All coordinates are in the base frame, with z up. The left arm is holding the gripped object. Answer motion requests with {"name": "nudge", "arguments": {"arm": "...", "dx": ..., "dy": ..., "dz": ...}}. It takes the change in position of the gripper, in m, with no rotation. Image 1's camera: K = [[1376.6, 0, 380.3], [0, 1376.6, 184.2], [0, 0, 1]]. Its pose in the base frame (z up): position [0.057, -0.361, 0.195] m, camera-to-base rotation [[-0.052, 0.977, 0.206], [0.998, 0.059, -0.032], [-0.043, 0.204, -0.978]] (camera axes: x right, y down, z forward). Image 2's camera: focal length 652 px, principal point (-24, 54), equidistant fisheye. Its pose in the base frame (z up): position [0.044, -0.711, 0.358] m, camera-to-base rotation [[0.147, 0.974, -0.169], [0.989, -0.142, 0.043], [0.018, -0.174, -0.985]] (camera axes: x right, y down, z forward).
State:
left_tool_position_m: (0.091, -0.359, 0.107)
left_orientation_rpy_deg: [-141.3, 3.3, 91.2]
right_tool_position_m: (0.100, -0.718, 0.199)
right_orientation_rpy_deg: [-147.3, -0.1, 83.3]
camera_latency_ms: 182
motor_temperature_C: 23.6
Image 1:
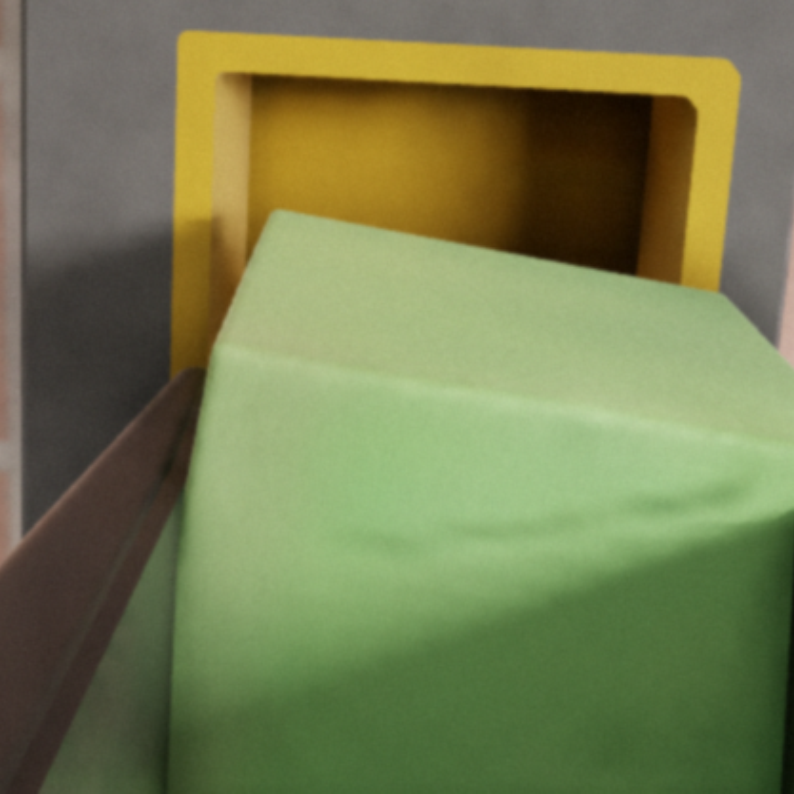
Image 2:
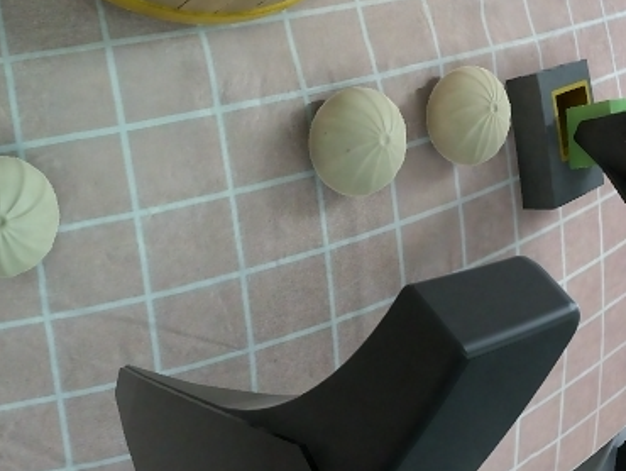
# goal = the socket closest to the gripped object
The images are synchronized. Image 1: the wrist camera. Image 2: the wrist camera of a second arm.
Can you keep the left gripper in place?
{"name": "nudge", "arguments": {"arm": "left", "dx": 0.000, "dy": 0.000, "dz": 0.000}}
